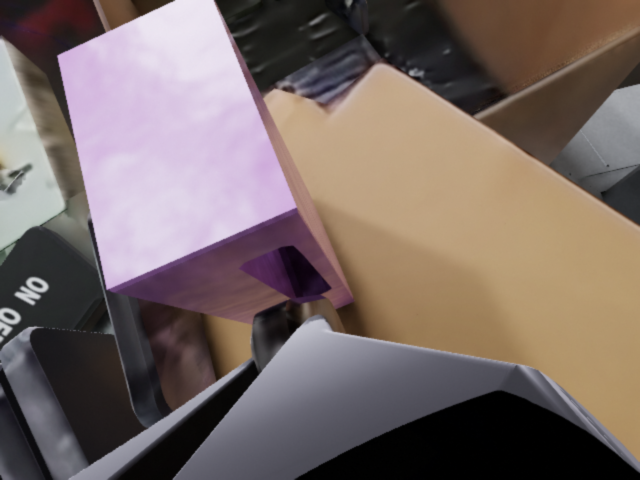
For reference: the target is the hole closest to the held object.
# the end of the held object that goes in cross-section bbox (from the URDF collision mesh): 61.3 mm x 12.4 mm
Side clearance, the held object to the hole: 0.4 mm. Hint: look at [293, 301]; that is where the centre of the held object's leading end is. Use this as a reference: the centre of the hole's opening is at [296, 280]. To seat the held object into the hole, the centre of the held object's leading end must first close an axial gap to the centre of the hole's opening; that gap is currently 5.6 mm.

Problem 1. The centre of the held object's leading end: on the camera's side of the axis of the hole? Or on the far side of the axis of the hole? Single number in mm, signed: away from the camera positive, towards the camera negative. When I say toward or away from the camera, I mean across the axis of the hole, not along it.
-1.6

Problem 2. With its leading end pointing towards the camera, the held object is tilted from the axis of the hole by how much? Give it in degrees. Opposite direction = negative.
9

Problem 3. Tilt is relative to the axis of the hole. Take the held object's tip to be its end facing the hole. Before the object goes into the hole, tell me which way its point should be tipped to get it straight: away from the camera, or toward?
Away

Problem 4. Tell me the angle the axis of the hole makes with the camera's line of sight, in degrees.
76

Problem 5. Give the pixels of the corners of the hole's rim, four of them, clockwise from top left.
[235, 266], [292, 241], [332, 289], [298, 303]

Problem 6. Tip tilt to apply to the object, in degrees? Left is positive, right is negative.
-2°

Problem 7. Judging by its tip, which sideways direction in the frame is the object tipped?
Left

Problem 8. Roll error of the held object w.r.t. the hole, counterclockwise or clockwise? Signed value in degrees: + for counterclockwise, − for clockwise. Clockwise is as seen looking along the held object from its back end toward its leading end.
4

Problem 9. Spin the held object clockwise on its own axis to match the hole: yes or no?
Yes

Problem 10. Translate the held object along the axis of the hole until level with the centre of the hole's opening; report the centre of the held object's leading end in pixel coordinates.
[287, 282]

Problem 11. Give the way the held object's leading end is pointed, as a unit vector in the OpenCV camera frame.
[-0.39, -0.91, 0.16]
